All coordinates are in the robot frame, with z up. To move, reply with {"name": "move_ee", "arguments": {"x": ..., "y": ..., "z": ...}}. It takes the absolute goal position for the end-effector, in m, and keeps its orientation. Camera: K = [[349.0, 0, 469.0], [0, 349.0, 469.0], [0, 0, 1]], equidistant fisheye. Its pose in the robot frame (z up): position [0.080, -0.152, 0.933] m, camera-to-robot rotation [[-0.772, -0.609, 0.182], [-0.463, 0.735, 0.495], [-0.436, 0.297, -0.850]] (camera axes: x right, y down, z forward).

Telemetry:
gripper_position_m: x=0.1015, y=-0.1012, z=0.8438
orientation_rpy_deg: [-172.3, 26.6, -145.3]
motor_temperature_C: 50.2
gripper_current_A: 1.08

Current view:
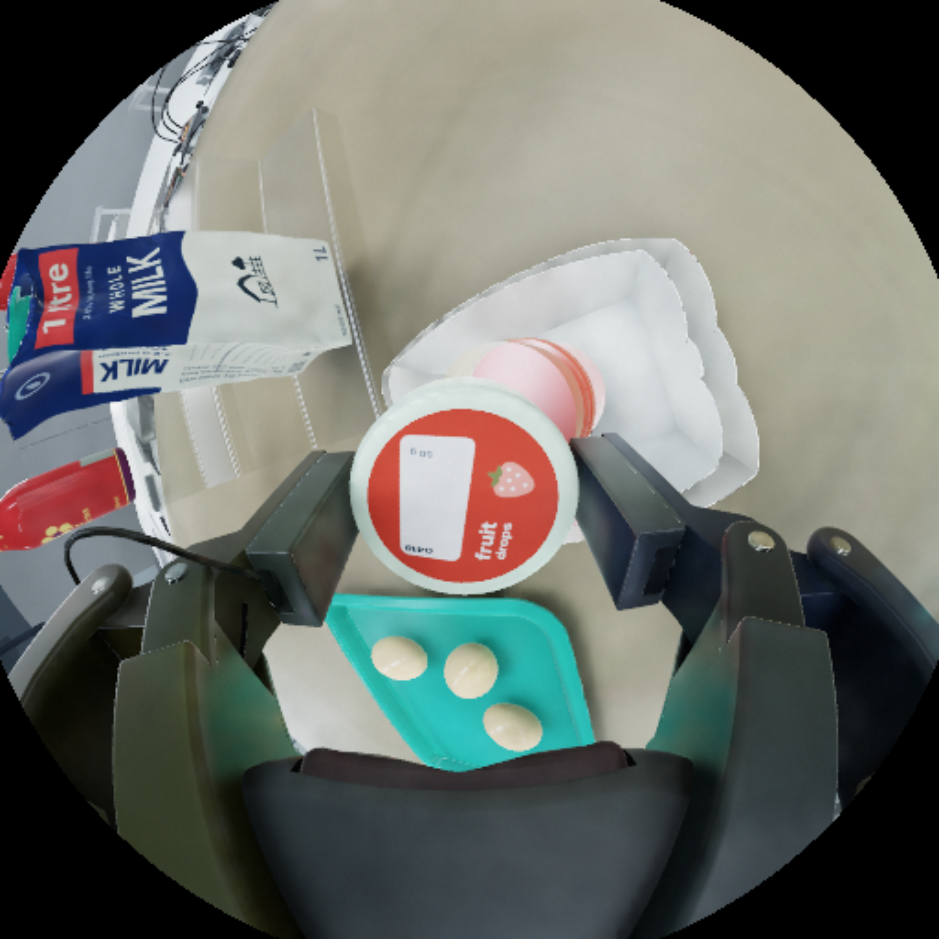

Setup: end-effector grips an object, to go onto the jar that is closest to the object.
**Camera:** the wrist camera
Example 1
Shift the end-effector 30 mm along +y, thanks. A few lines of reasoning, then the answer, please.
Now at x=0.1015, y=-0.1012, z=0.8438
Move by x=0.0000, y=0.0300, z=0.0000
x: 0.1015 + 0.0000 = 0.1015
y: -0.1012 + 0.0300 = -0.0712
z: 0.8438 + 0.0000 = 0.8438
Final answer: {"name": "move_ee", "arguments": {"x": 0.1015, "y": -0.0712, "z": 0.8438}}

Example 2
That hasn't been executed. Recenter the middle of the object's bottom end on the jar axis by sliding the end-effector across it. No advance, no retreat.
{"name": "move_ee", "arguments": {"x": 0.1061, "y": -0.1141, "z": 0.8438}}
